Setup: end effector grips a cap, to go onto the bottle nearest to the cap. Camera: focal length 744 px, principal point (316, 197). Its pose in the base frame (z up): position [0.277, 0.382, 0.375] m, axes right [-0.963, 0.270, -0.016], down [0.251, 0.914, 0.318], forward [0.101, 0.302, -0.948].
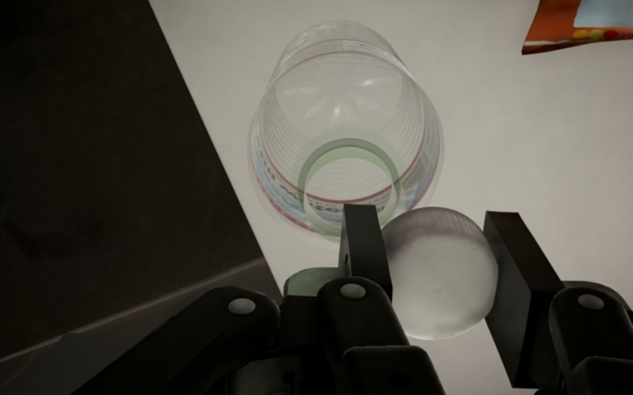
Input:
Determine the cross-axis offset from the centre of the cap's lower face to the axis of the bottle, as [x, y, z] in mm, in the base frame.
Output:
[15.0, -8.2, 0.0]
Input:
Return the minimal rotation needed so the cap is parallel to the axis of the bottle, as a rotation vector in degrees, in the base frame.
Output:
[5, 0, 0]
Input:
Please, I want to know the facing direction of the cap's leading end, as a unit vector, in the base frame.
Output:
[0.01, -0.09, -1.00]
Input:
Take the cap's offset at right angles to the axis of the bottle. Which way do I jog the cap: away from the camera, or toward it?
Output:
toward
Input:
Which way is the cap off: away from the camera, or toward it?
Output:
away
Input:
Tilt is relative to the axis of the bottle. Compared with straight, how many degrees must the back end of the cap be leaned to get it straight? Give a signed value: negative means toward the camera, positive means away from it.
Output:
-5°
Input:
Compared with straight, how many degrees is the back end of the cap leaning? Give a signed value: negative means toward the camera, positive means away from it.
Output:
+5°
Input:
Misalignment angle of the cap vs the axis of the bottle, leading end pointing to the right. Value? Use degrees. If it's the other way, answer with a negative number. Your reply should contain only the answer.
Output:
-1
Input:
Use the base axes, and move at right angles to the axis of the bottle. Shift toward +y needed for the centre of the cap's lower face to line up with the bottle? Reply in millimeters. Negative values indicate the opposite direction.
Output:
-8
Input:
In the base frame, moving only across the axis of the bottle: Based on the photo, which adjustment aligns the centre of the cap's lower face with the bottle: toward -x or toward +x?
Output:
+x
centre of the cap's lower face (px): (428, 262)
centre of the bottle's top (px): (348, 189)
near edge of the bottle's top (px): (338, 140)
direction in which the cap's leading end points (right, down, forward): [-0.01, -0.39, 0.92]
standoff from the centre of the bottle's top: 40 mm
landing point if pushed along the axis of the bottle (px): (410, 203)
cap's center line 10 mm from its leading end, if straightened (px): (434, 282)
